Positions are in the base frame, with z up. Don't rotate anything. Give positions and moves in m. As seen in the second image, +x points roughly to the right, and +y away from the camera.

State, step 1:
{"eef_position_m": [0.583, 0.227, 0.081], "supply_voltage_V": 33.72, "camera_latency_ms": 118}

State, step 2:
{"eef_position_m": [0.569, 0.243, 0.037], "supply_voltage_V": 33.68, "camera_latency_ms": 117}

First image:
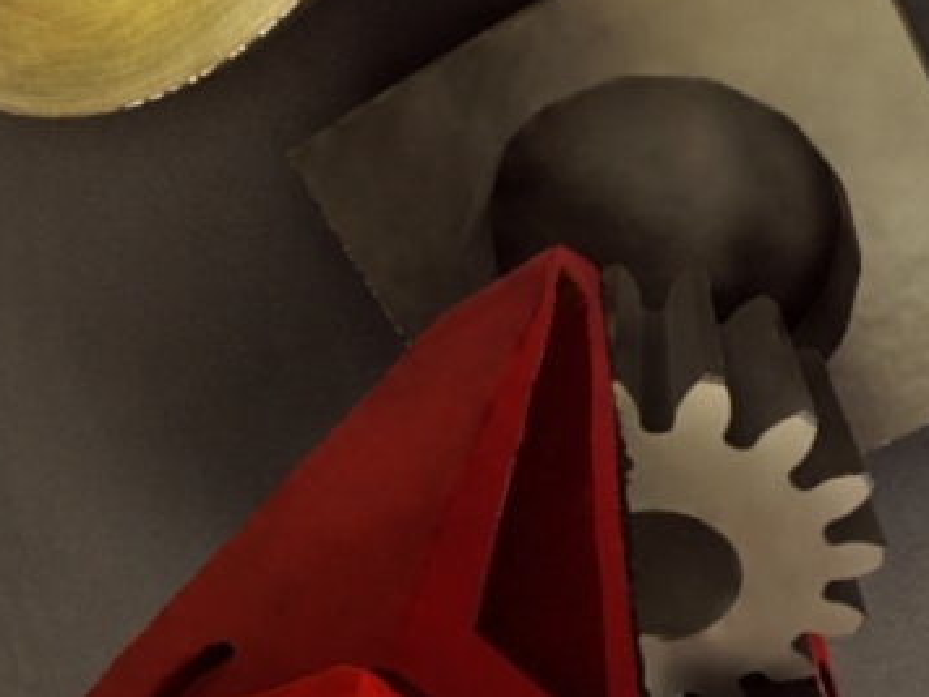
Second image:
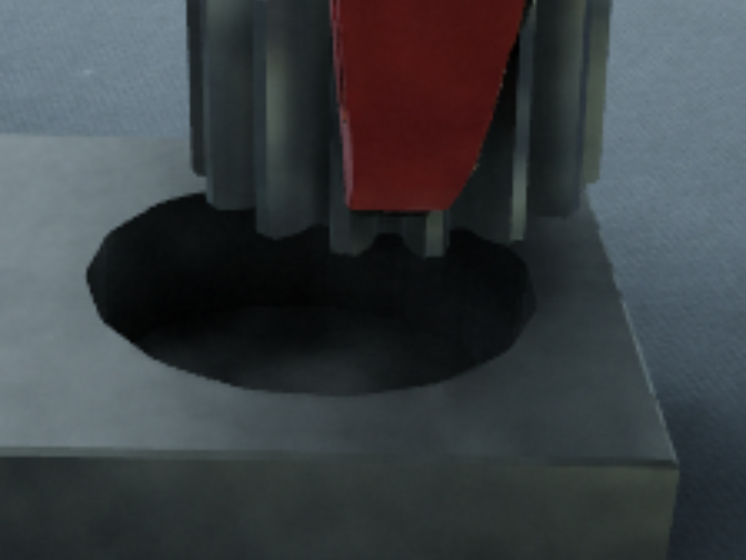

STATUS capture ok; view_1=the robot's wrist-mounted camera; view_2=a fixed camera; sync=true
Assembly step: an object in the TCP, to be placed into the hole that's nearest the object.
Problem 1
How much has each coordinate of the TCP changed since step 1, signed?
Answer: [-0.014, 0.016, -0.044]
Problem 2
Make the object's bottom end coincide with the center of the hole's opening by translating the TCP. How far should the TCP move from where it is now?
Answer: [-0.009, -0.015, -0.005]
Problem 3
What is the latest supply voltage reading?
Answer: 33.68 V
